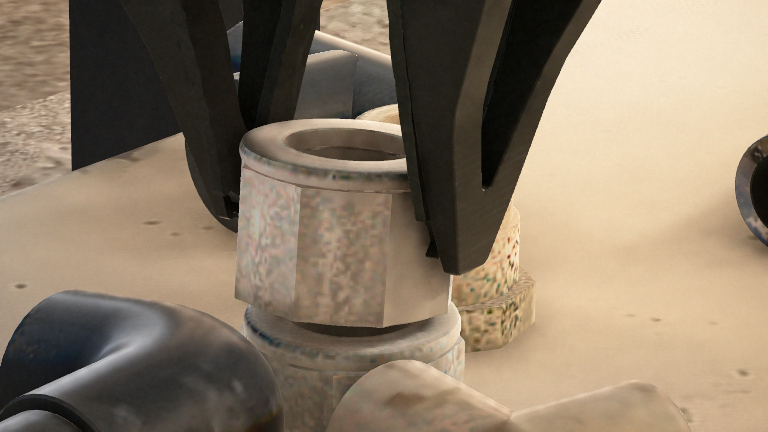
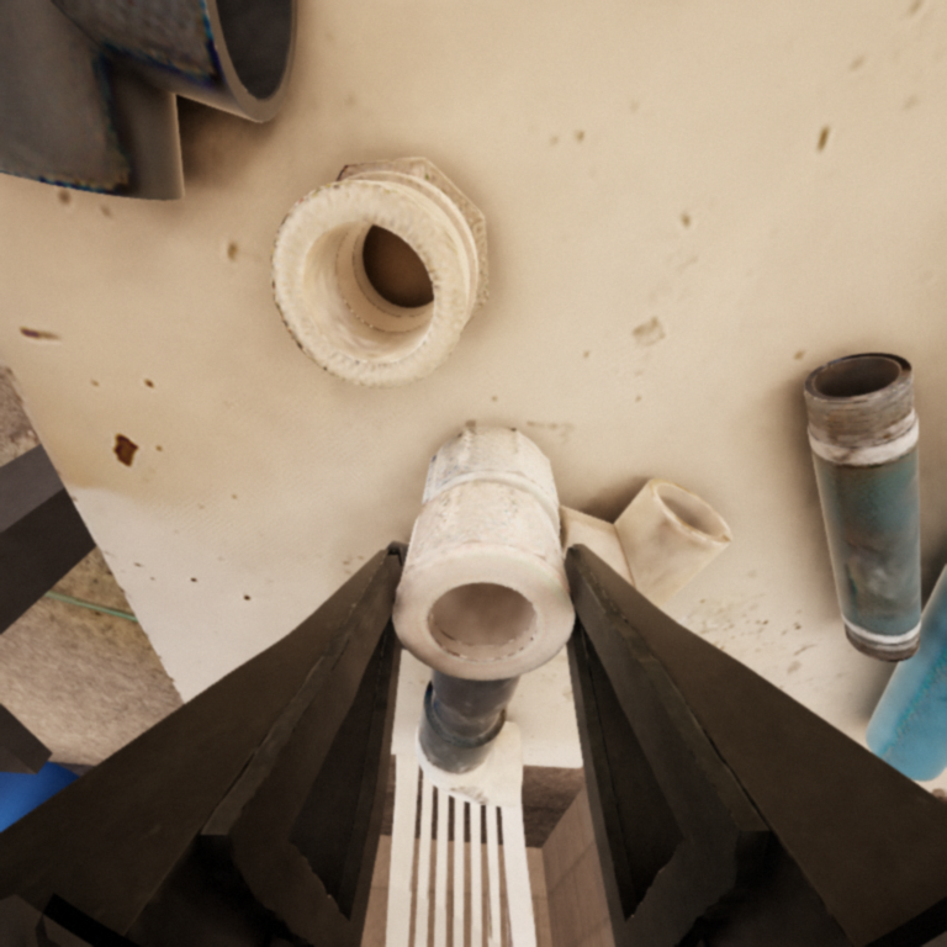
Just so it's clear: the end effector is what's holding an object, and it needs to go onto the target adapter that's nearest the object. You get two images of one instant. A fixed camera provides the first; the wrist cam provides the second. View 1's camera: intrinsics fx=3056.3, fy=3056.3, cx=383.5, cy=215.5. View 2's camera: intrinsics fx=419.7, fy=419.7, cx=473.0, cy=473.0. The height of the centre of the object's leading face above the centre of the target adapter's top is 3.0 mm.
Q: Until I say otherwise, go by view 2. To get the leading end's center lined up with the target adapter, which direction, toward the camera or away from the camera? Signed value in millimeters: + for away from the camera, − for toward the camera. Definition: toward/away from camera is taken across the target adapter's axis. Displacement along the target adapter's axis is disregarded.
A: 0
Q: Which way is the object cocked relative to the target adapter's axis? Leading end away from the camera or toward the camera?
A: away
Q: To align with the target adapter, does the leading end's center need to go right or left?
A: right
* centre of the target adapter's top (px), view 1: (352,311)
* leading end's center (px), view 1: (342,294)
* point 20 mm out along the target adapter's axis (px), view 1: (353,203)
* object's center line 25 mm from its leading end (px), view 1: (351,154)
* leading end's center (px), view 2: (483,543)
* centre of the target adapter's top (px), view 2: (489,534)
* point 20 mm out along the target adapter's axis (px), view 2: (490,593)
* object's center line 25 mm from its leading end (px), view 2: (482,616)
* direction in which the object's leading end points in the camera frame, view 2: [0.02, -0.48, 0.88]
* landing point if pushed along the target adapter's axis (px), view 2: (483,535)
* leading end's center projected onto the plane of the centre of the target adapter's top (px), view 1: (342,310)
